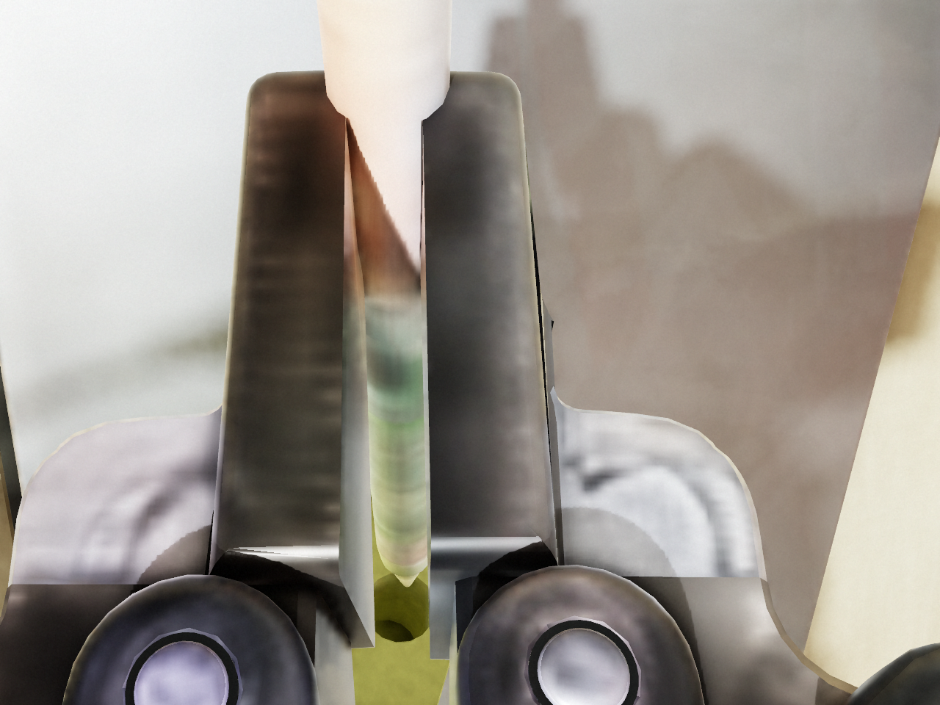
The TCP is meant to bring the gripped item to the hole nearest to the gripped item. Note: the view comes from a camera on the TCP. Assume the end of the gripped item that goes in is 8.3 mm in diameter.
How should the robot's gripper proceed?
Swing the gripped item's tail end 6° right and 3° away from the camera, pivoting on its leading end. Move the gripped item 8.2 mm away from the camera. Then slide it straight in.
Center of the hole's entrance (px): (399, 606)
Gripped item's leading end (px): (407, 582)
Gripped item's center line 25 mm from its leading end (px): (405, 525)
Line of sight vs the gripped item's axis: 18°
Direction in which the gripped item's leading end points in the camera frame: [-0.04, 0.50, 0.86]
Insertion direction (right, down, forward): [-0.16, 0.51, 0.85]

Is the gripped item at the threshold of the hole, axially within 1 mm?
No
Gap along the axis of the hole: 36.5 mm
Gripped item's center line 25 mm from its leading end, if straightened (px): (426, 523)
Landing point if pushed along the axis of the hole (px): (386, 647)
